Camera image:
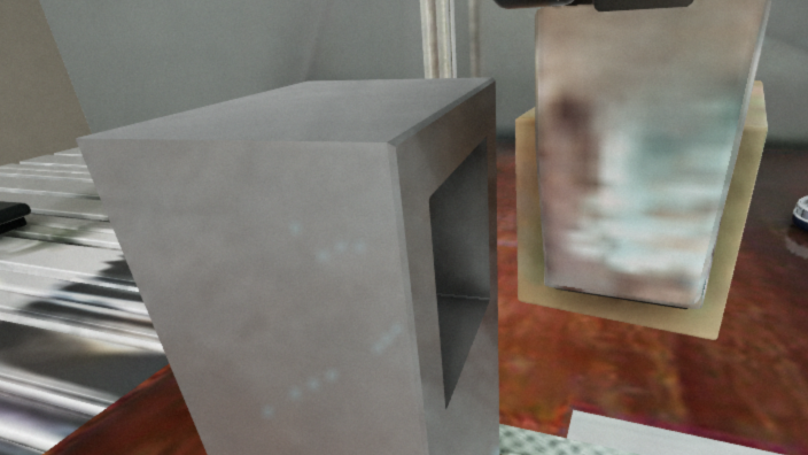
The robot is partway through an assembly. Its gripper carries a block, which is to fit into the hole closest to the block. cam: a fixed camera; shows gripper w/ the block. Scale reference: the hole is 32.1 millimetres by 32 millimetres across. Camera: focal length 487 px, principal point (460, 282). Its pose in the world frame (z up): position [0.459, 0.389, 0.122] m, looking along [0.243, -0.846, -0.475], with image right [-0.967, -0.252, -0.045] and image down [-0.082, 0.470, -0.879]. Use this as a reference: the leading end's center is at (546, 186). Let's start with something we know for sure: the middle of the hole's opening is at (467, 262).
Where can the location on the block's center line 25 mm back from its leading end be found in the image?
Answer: (704, 201)
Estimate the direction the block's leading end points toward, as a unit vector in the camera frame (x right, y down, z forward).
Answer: [-0.89, -0.17, 0.42]
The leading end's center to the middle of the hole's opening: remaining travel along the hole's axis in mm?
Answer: 10.1 mm
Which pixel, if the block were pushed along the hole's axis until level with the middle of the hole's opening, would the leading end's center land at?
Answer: (489, 184)
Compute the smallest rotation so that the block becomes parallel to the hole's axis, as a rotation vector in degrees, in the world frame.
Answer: [0, -1, 12]
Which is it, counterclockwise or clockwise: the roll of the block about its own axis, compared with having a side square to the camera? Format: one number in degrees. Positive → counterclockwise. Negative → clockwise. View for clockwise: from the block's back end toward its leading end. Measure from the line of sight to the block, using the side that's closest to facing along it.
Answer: 21
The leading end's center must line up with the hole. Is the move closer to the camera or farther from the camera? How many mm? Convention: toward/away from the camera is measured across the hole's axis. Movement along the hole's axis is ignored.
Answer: closer, 13.3 mm
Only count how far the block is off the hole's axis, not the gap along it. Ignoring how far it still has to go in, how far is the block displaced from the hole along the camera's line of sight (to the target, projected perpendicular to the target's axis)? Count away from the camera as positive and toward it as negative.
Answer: +13.3 mm
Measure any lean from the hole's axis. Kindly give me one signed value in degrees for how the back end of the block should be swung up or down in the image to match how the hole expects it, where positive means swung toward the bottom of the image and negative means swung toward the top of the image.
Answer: -4°
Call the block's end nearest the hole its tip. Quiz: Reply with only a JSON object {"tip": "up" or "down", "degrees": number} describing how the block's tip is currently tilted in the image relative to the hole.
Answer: {"tip": "up", "degrees": 4}
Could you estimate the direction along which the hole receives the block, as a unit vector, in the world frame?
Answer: [1.00, 0.00, 0.00]
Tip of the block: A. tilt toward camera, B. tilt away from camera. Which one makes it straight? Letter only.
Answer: A
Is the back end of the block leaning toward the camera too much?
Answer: Yes
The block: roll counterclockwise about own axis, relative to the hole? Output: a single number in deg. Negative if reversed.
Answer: 2
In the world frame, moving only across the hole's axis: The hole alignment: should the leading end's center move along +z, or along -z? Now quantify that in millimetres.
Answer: -z, 7.2 mm
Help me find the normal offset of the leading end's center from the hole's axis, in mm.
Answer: 18.7 mm
